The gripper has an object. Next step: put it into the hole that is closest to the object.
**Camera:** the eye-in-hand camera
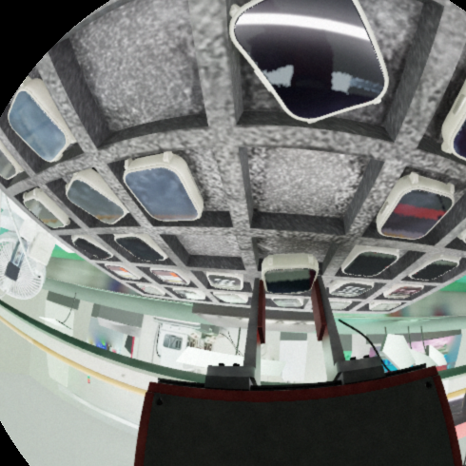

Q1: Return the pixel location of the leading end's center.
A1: (288, 267)

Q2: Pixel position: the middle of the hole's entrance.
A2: (292, 259)

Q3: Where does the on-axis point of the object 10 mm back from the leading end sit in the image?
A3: (289, 279)

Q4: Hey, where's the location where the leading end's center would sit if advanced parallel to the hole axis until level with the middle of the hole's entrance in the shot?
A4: (289, 258)

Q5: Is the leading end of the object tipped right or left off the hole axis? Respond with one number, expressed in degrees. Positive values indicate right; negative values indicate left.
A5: -5.5

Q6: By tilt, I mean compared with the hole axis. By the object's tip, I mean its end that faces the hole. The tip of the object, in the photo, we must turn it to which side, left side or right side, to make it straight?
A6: right

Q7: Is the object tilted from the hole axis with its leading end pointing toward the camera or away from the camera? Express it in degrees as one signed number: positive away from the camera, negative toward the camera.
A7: 3.0

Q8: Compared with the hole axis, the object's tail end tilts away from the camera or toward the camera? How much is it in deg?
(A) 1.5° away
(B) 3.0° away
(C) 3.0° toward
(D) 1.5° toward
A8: C

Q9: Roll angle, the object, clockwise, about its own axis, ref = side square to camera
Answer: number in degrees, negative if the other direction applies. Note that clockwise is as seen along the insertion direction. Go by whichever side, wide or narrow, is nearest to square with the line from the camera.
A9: 3.3

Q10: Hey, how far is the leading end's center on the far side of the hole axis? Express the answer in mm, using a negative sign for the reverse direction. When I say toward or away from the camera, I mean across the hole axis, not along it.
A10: -0.6

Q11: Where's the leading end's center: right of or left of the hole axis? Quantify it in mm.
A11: Left, 2.7 mm
